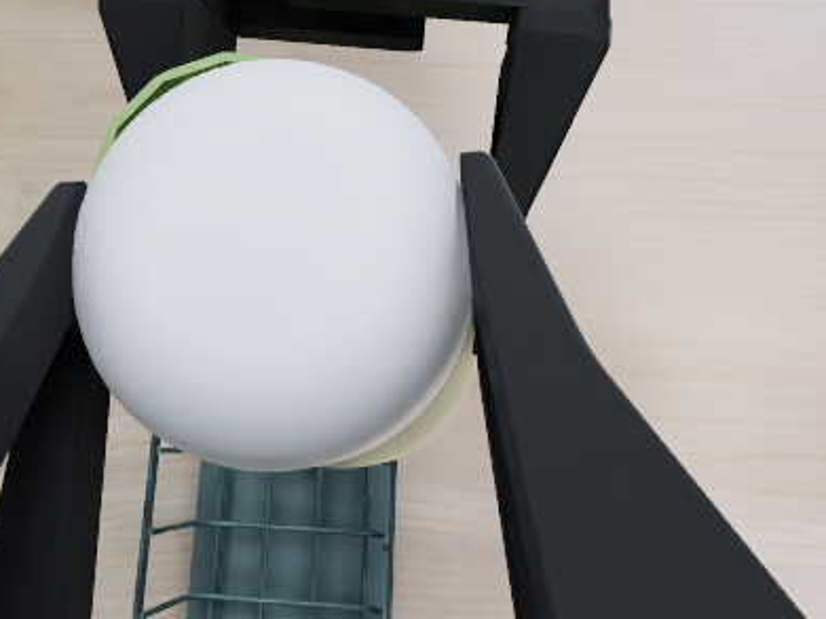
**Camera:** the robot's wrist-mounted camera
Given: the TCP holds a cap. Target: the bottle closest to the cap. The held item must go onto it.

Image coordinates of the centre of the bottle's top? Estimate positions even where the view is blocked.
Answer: [226, 185]

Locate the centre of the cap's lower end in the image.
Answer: [297, 277]

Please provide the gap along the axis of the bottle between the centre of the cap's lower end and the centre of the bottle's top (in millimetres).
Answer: 5.1 mm

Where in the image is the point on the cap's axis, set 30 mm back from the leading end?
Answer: [257, 238]

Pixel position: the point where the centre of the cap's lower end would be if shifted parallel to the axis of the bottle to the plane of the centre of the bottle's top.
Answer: [302, 283]

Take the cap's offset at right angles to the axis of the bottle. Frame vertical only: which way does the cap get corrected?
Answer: Toward the top

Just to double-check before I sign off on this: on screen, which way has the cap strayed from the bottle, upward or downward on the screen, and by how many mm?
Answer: Downward, 12.9 mm
